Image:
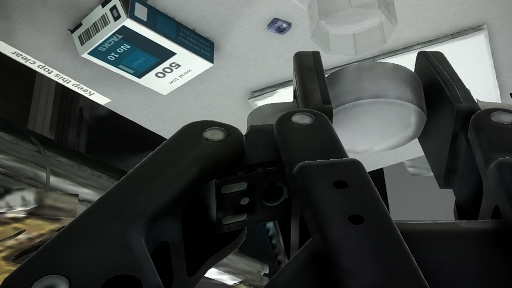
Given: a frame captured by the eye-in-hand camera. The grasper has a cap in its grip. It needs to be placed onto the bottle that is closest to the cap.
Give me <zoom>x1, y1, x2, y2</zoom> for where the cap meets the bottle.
<zoom>240, 0, 420, 180</zoom>
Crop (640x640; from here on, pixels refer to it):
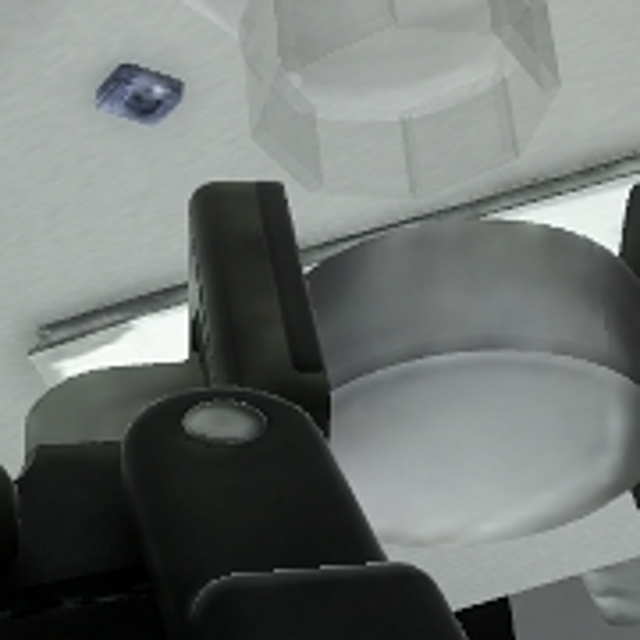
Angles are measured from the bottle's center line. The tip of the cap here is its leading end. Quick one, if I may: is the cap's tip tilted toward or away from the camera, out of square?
Away
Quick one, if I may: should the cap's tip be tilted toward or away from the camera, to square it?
Toward
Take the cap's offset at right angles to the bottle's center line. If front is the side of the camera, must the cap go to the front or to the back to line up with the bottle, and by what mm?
To the front, 5.9 mm.
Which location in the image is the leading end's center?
[451, 327]
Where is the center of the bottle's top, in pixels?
[404, 112]
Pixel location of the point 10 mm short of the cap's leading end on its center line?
[464, 437]
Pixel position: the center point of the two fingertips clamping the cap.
[443, 295]
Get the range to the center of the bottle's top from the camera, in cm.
17.5 cm
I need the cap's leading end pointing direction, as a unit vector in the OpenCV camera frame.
[0.00, -0.87, 0.49]
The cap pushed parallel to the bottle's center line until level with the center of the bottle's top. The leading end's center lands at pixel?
[428, 153]
